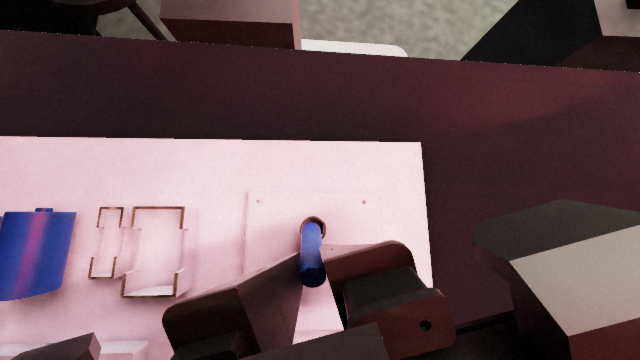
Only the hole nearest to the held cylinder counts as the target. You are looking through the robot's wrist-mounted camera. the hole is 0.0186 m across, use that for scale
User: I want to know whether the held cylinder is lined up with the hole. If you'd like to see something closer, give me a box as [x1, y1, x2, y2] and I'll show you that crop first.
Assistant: [250, 190, 370, 310]
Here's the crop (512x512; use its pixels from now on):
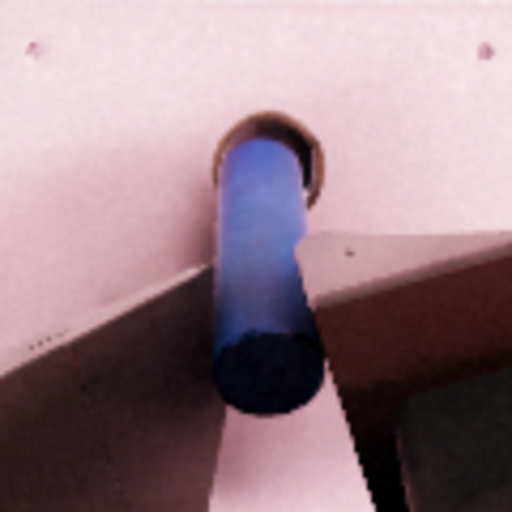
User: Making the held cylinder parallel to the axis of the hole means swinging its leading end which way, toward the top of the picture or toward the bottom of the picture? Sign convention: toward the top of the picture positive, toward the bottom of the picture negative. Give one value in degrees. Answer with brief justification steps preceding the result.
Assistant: Leading end at [259, 173]
30 mm back along its center line: [265, 279]
If it were straight, that would be at [259, 190]
The difference has a component of 92.9 px toward the bottom of the picture
At about 6.62 px/mm, that's 92.9 / 6.62 = 14.0 mm
Its back end leans asin(14.0 / 30) = 28° that way, so its leading end points toward the top of the picture
Answer: -28
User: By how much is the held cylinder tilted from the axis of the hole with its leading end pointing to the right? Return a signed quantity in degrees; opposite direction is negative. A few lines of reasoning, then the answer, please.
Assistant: Leading end at [259, 173]
30 mm back along its center line: [265, 279]
If it were straight, that would be at [259, 190]
The difference has a component of 5.9 px to the right
At about 6.39 px/mm, that's 5.9 / 6.39 = 0.9 mm
Its back end leans asin(0.9 / 30) = 2° that way, so its leading end points to the left
Answer: -2
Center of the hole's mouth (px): [268, 168]
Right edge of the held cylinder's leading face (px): [300, 172]
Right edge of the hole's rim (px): [316, 167]
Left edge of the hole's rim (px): [220, 168]
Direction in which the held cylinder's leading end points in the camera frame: [-0.07, -0.32, 0.94]
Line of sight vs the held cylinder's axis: 33°
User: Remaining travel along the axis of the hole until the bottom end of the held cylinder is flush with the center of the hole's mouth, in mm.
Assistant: Can't tell exactly from nearly end-on: roughly 2 to 20 mm. A look from the side would settle it.
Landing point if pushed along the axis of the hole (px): [259, 170]
